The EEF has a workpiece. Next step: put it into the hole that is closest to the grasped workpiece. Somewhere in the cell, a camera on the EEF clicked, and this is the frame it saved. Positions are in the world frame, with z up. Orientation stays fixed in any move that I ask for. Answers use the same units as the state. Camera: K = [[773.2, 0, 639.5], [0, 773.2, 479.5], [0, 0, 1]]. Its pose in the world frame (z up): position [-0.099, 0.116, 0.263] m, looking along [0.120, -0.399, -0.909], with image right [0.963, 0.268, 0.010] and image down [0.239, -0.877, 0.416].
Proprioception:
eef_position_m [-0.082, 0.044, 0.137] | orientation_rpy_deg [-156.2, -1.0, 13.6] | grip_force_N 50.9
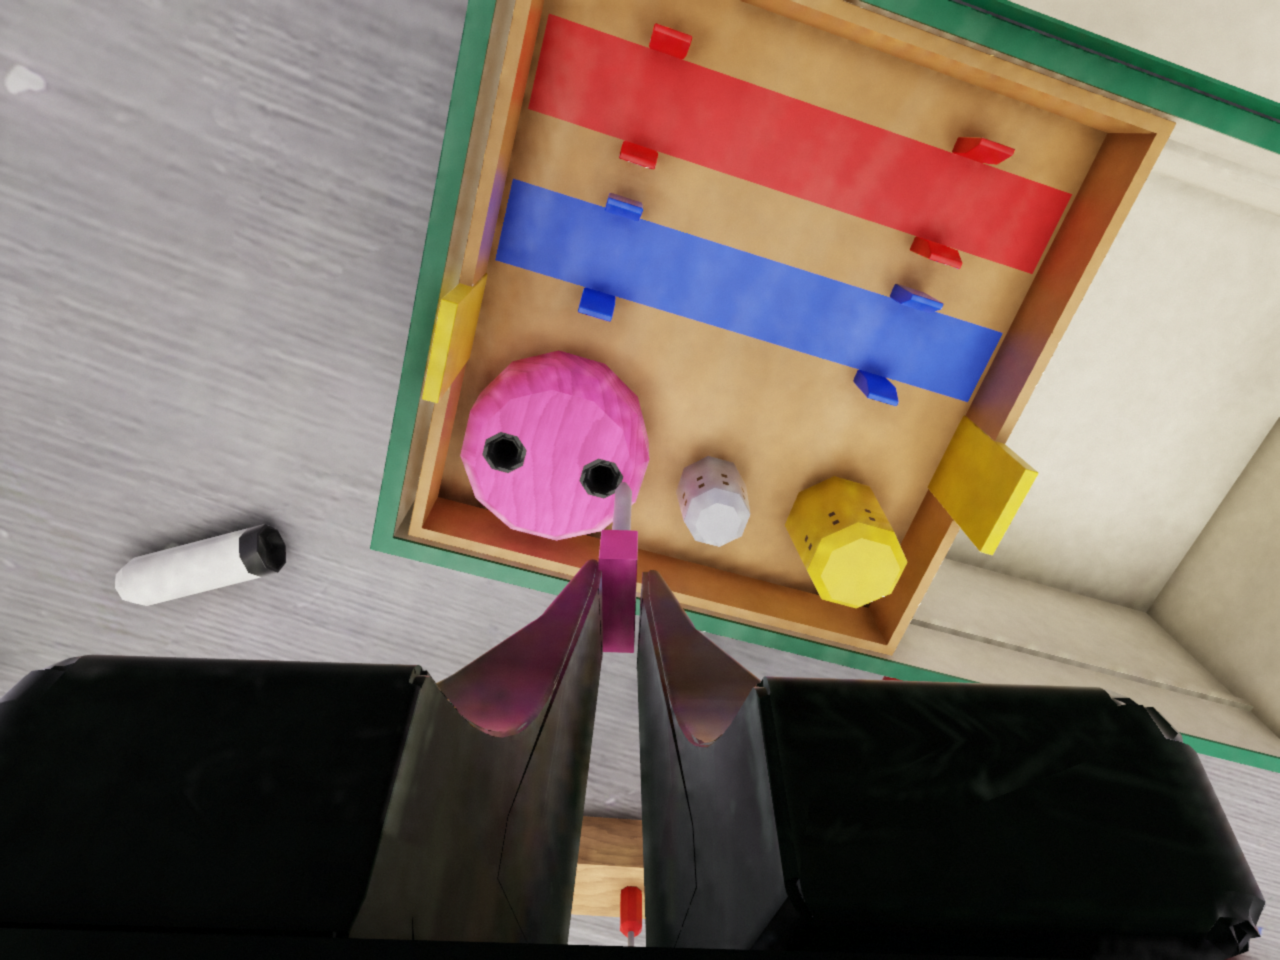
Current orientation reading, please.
[-156.2, -1.0, 13.6]
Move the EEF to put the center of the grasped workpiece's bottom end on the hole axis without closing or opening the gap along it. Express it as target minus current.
[-0.005, -0.001, 0.000]
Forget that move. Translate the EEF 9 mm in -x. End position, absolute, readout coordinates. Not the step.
[-0.091, 0.044, 0.137]
